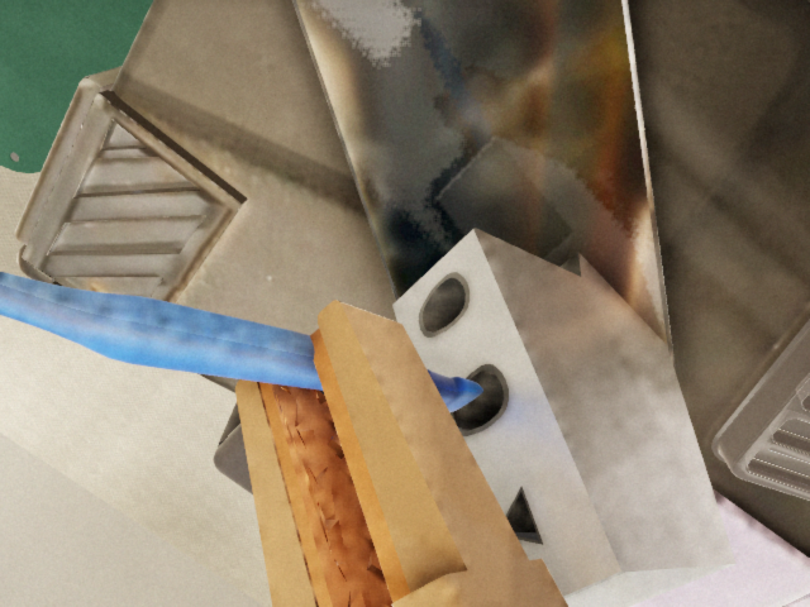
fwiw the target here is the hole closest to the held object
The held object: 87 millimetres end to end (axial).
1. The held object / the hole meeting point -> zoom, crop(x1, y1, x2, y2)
crop(400, 350, 530, 480)
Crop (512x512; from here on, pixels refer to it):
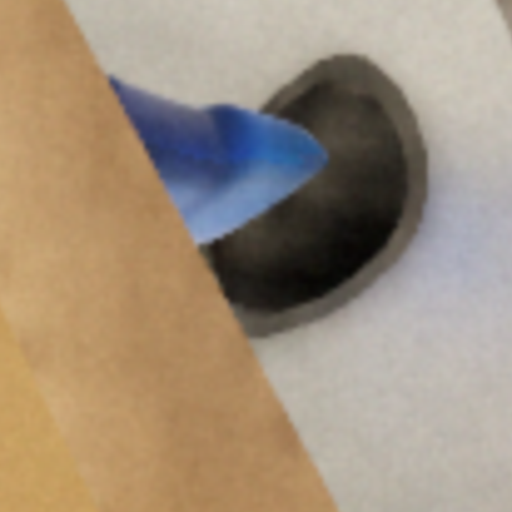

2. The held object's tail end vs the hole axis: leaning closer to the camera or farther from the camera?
closer

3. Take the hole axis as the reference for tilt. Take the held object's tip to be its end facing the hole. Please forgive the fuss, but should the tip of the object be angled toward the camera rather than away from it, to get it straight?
Yes
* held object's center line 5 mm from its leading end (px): [213, 180]
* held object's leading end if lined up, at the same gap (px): [276, 194]
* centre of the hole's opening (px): [302, 200]

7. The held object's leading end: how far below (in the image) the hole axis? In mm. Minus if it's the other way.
-0.1

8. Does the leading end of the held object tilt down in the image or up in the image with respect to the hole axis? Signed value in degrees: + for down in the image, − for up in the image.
0
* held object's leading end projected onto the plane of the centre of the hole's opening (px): [295, 196]
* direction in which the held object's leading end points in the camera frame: [0.60, 0.22, 0.77]
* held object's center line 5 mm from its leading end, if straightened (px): [196, 176]
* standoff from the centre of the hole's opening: 1.9 mm
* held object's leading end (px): [269, 191]
